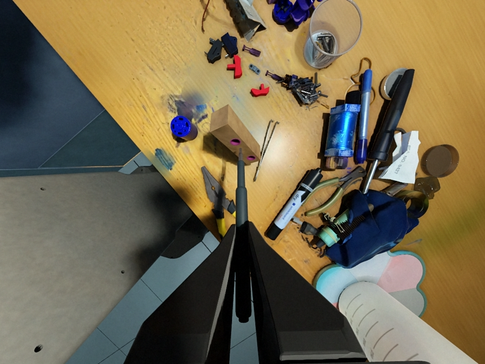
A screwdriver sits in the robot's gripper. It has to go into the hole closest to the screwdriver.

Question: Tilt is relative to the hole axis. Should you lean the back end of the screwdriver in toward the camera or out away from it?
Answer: away

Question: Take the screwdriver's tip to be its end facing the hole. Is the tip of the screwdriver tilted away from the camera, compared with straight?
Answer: Yes

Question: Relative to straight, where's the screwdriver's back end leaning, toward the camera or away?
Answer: It's leaning toward the camera.

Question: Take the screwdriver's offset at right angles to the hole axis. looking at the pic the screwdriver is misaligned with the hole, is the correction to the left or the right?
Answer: to the left
